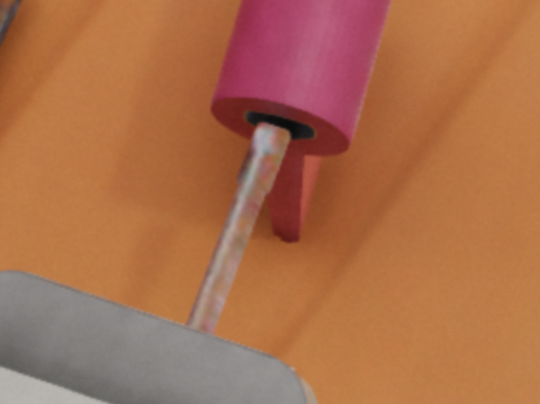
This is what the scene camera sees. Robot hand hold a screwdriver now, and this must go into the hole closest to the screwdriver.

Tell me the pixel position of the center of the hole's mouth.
(280, 127)
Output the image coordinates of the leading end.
(275, 127)
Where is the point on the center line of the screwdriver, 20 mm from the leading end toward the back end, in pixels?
(228, 250)
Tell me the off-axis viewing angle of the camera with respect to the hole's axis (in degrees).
71.5
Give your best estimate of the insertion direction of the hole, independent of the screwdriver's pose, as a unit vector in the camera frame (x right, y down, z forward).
[0.25, -0.91, 0.33]
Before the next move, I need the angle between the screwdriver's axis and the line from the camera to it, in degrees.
72.0
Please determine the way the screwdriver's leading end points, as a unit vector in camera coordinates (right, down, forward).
[0.33, -0.89, 0.33]
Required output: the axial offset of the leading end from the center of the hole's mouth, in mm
1
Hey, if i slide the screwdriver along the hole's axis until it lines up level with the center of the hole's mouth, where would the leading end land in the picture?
(277, 118)
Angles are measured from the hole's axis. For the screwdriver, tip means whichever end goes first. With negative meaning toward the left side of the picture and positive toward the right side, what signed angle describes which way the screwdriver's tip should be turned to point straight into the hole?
-4.3°
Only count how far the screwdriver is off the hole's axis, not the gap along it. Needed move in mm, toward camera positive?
-3 mm
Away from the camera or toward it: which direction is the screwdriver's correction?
Away from the camera.
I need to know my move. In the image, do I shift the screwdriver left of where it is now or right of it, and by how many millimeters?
Right of it, 1 mm
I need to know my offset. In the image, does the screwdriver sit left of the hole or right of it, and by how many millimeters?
Left of it, 1 mm
